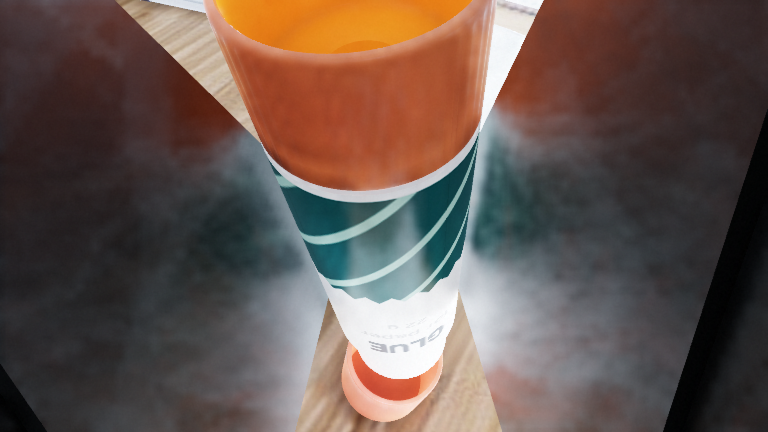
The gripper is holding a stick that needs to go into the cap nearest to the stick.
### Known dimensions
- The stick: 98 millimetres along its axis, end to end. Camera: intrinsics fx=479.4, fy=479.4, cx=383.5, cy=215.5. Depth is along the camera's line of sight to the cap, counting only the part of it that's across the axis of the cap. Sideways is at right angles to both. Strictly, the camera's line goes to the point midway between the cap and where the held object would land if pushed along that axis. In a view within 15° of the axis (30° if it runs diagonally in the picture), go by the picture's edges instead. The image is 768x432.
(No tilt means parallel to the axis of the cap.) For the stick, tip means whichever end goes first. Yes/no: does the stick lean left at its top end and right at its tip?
yes
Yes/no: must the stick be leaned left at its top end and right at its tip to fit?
no
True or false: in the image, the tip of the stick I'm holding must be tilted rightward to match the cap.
False
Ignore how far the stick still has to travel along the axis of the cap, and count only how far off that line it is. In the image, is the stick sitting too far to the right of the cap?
No
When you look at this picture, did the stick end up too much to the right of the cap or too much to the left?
left
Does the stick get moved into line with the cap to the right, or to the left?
right
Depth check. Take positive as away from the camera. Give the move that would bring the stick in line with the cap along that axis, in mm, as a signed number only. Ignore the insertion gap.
-2.2
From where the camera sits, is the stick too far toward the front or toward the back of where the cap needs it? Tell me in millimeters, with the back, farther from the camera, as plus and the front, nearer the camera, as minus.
+2.2 mm
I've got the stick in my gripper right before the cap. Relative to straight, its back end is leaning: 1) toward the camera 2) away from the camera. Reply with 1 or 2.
1
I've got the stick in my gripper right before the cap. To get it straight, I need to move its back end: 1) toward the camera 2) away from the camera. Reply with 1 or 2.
2
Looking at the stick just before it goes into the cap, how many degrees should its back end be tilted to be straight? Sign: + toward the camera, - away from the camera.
-6°
